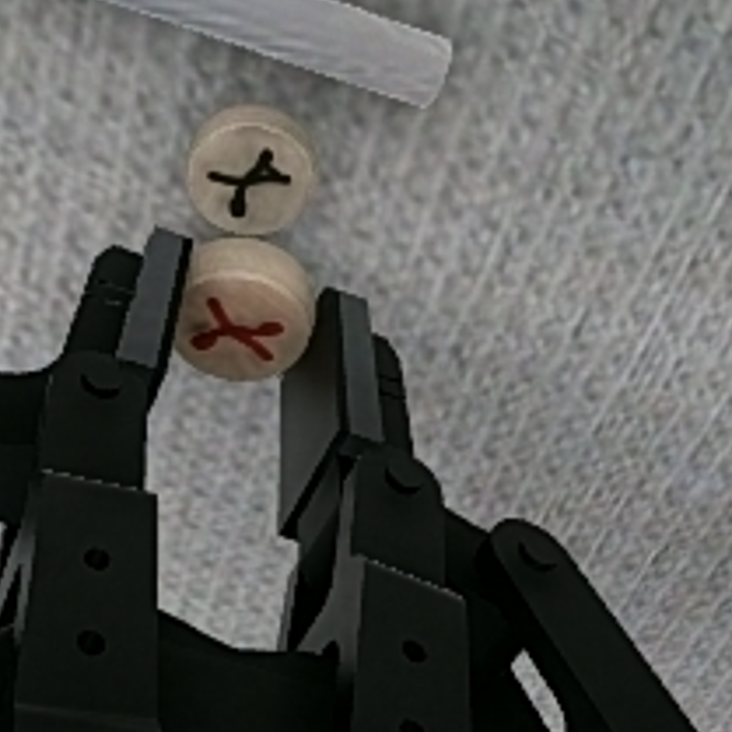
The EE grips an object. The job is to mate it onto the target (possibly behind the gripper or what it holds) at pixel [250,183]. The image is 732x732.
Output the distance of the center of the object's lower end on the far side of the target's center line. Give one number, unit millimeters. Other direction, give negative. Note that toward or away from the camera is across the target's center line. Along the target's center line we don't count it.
8
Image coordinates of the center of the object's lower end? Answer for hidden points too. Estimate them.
[242, 289]
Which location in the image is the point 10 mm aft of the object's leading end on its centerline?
[237, 328]
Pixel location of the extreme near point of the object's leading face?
[247, 233]
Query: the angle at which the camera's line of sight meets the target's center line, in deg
27 degrees
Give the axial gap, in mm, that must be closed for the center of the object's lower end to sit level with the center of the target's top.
23 mm
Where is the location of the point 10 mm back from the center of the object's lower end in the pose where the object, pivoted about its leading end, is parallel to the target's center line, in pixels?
[239, 322]
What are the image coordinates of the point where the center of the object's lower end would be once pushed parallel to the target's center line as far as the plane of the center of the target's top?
[248, 223]
